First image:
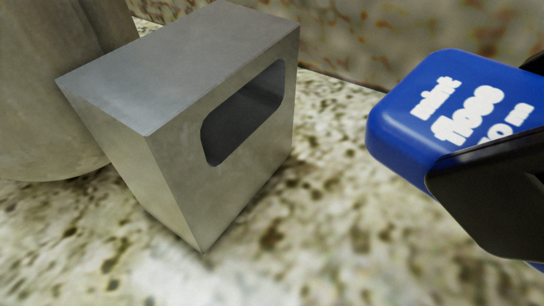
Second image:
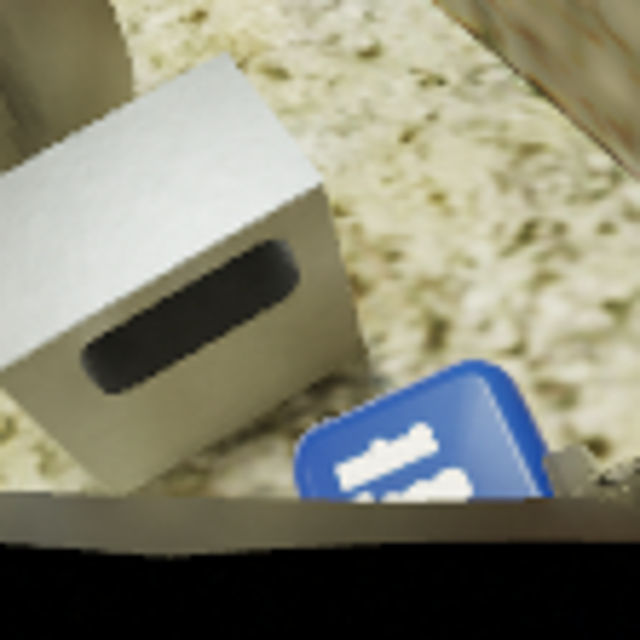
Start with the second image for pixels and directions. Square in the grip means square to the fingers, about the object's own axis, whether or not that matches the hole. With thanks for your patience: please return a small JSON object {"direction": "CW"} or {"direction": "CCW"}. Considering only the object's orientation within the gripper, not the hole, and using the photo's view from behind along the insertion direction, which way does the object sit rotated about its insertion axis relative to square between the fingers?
{"direction": "CCW"}
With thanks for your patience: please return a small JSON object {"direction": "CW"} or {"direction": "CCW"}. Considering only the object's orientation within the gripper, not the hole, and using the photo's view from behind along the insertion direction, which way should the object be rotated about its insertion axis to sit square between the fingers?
{"direction": "CW"}
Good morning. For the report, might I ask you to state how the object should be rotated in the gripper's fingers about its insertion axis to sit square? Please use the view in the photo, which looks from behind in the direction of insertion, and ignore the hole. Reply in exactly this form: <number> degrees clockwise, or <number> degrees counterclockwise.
2.3 degrees clockwise
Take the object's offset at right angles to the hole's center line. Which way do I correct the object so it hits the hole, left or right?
left
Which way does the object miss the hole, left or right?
right
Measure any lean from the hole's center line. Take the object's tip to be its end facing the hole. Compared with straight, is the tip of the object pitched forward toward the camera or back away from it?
The tip is pitched back away from the camera.
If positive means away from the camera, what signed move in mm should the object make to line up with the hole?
+8.9 mm
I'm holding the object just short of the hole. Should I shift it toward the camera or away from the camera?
I should shift it away from the camera.
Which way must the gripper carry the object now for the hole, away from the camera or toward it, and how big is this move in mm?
Away from the camera, 8.9 mm.
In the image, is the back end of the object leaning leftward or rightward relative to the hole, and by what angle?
Leftward, 13.6°
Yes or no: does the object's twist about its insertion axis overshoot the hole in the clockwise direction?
No
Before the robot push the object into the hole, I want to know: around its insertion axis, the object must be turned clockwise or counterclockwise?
Clockwise
